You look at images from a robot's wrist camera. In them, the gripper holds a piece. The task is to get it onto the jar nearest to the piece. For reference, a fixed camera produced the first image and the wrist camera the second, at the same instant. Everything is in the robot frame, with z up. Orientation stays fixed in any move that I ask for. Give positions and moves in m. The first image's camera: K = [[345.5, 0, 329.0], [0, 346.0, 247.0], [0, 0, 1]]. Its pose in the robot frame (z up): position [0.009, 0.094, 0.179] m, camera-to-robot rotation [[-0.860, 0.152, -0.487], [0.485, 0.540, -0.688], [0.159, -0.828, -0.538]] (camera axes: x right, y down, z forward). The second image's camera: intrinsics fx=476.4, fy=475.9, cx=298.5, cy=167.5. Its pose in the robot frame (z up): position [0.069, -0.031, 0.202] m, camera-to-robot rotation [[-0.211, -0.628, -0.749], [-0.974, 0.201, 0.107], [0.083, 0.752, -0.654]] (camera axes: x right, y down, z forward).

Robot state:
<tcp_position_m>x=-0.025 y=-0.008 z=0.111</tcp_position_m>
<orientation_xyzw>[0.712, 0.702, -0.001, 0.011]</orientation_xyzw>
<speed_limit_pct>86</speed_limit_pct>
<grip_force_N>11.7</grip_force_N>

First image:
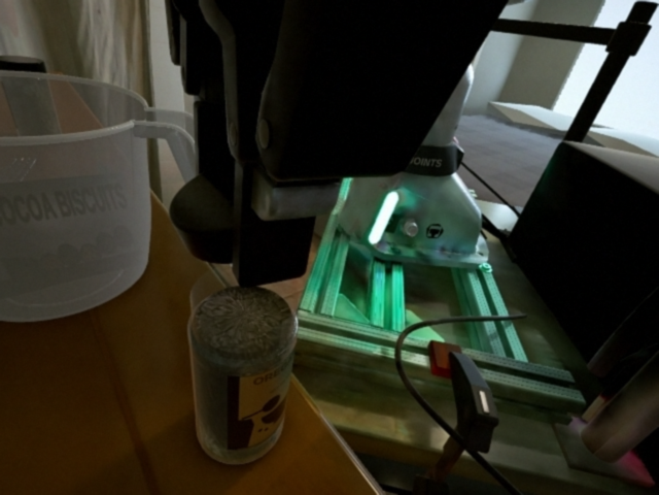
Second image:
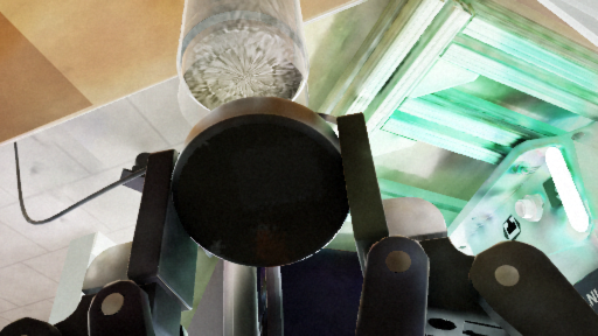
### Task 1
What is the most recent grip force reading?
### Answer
11.7 N
